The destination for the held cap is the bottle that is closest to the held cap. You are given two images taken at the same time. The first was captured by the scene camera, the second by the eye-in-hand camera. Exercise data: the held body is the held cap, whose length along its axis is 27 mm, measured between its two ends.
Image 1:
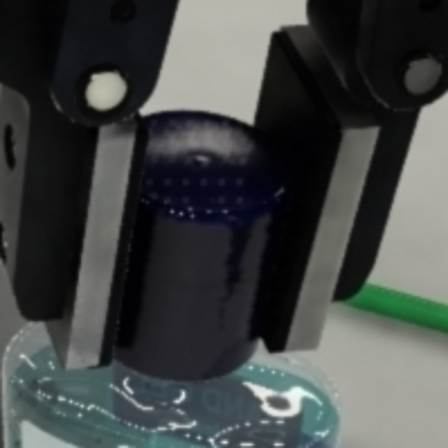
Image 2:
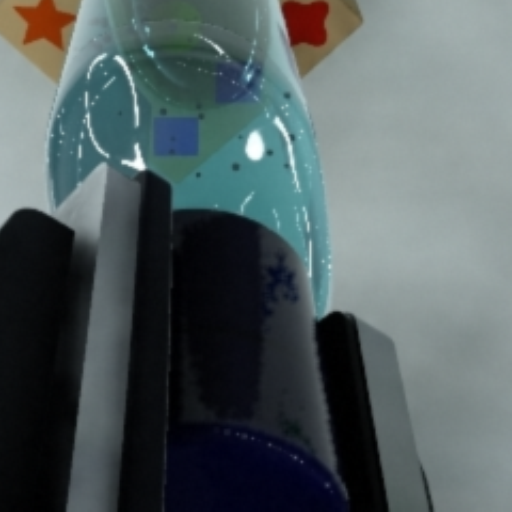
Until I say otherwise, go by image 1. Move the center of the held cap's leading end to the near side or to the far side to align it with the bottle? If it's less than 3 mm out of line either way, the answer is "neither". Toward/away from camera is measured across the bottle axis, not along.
neither
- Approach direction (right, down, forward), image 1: [-0.03, 0.72, 0.69]
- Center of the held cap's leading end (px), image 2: (194, 297)
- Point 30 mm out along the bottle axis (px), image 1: (180, 158)
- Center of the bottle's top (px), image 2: (194, 268)
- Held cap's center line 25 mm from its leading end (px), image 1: (199, 170)
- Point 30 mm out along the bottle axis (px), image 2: (198, 499)
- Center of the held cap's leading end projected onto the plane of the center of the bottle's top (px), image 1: (172, 353)
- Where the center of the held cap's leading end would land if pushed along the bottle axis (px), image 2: (194, 270)
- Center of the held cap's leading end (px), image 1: (174, 326)
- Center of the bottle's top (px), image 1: (171, 352)
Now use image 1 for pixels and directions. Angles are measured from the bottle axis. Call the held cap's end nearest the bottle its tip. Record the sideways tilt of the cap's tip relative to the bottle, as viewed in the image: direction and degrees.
Left, 5°
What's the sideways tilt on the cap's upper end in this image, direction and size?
Right, 5°
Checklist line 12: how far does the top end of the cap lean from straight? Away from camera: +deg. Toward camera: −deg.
-3°
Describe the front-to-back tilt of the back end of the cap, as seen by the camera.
Leaning toward the camera
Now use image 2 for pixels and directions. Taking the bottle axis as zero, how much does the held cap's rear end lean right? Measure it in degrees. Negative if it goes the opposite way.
0
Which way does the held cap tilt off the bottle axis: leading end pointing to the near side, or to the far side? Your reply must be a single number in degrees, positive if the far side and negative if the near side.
-6
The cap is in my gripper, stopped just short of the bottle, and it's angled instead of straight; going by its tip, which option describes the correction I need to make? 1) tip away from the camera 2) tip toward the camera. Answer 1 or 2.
1
